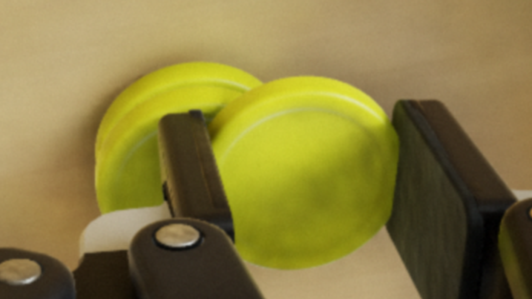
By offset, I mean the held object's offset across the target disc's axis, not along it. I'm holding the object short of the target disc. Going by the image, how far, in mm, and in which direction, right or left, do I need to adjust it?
15.2 mm, left
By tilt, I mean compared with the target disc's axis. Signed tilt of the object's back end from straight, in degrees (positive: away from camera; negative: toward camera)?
-6°
